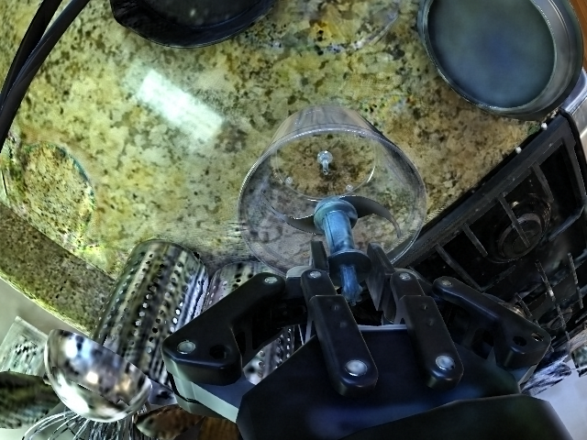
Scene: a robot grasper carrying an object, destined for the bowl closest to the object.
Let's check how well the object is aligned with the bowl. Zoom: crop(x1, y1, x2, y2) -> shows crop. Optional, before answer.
crop(90, 30, 430, 370)
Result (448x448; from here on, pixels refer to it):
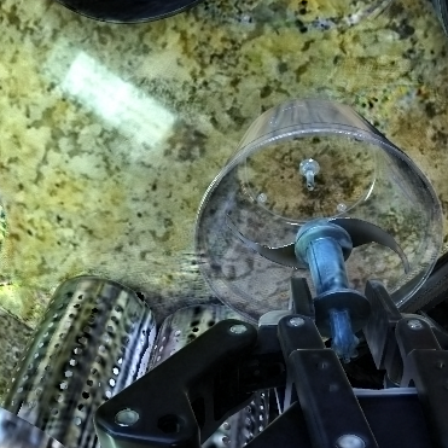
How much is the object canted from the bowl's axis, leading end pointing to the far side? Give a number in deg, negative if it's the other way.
0
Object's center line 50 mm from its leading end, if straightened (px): [331, 308]
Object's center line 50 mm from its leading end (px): [333, 307]
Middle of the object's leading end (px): [321, 237]
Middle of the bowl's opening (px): [320, 250]
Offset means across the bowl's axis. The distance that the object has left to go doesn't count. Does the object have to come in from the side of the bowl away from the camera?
No
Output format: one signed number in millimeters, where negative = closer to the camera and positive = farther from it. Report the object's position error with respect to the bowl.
-9.5
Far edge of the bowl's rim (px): [331, 329]
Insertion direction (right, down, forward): [0.02, -0.61, 0.79]
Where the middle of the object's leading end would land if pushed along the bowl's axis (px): [321, 235]
